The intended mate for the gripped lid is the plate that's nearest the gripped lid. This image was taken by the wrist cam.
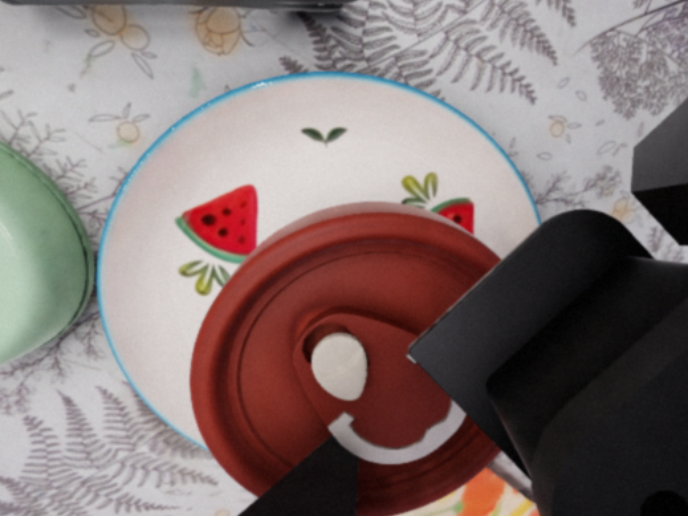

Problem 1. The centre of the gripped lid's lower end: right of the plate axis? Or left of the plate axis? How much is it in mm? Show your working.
Leading end at [374, 354], plate at [348, 315]
Gap along the axis ≈ 30.6 mm
Pushed straight in, it lands at [368, 314]
Its miss has a component of 19.9 px right
Scale that way ≈ 2.12 px/mm
Offset = 19.9 / 2.12 = 9.4 mm
Answer: right, 9.4 mm
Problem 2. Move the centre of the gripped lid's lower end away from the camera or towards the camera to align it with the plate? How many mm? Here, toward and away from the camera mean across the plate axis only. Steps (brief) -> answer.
Leading end at [374, 354], plate at [348, 315]
Gap along the axis ≈ 30.6 mm
Pushed straight in, it lands at [368, 314]
Its miss has a component of 2.0 px away from the camera
Scale that way ≈ 1.87 px/mm
Offset = 2.0 / 1.87 = 1.1 mm
Answer: towards, 1.1 mm
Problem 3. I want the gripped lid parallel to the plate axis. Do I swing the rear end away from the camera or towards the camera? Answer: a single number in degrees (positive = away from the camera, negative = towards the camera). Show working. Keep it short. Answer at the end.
If it were straight, the gripped lid would be seen about 36° from end-on
It's seen about 33° from end-on
Its rear end leans 36 - 33 = 3° towards the camera, so its leading end points away from the camera
Answer: 3
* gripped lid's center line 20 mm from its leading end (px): [380, 389]
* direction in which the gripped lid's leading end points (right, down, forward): [-0.16, -0.25, 0.96]
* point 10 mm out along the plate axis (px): [348, 326]
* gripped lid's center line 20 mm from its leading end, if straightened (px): [380, 391]
